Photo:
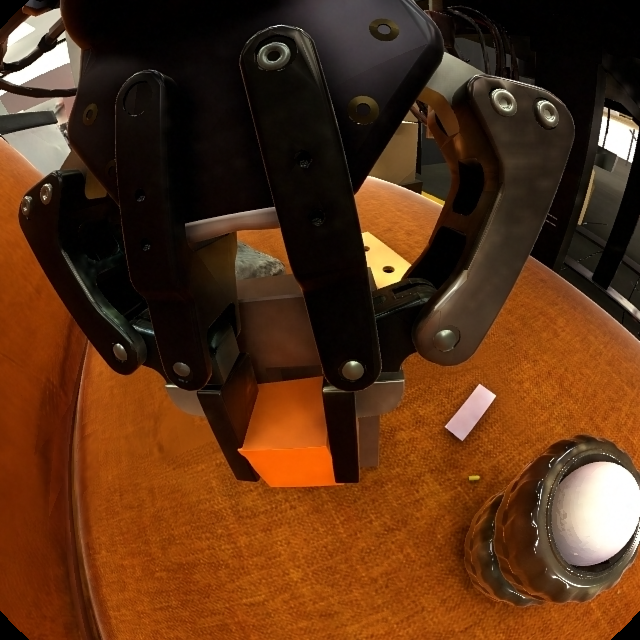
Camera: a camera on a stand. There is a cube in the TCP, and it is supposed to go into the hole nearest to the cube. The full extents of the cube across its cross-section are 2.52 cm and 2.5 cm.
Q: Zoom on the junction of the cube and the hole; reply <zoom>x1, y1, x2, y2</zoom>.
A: <zoom>160, 300, 400, 540</zoom>
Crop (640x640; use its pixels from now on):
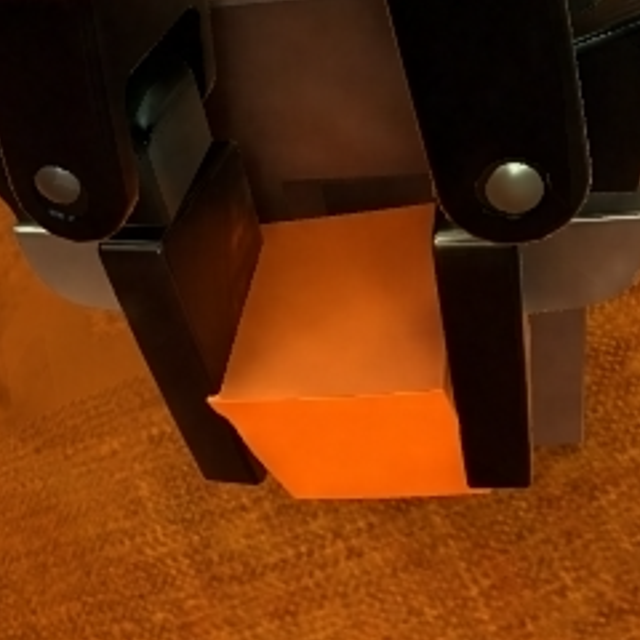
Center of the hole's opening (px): (413, 267)
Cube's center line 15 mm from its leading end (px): (367, 377)
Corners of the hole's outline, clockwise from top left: (280, 180), (520, 167), (531, 338), (326, 344)
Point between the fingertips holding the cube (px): (366, 423)
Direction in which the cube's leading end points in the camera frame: [0.05, -0.57, 0.82]
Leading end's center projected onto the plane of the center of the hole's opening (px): (380, 267)
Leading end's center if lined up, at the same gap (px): (412, 278)

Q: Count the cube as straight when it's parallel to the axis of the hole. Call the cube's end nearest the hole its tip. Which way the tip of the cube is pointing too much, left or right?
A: It points too much to the left.

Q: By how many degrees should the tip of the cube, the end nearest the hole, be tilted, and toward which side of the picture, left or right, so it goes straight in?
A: 2° to the right

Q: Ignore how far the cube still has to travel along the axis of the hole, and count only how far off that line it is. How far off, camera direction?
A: 1.0 mm too far from the camera.

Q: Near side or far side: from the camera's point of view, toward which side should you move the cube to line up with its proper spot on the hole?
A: Near side

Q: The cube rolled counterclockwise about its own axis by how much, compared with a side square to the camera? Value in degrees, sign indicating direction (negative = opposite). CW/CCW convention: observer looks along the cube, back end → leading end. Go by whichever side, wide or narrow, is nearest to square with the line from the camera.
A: 21

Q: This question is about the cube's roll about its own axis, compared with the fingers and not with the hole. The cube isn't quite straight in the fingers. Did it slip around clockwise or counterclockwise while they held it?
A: It slipped around counterclockwise, 7 degrees.

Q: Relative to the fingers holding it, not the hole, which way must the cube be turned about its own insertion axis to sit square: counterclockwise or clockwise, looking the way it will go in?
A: Clockwise

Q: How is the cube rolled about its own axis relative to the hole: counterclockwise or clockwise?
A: Counterclockwise

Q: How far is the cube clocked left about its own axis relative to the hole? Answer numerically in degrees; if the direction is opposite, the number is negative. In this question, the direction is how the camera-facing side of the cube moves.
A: 7

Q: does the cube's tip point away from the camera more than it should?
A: no

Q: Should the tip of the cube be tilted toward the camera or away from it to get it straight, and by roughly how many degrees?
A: Away from the camera, 8°
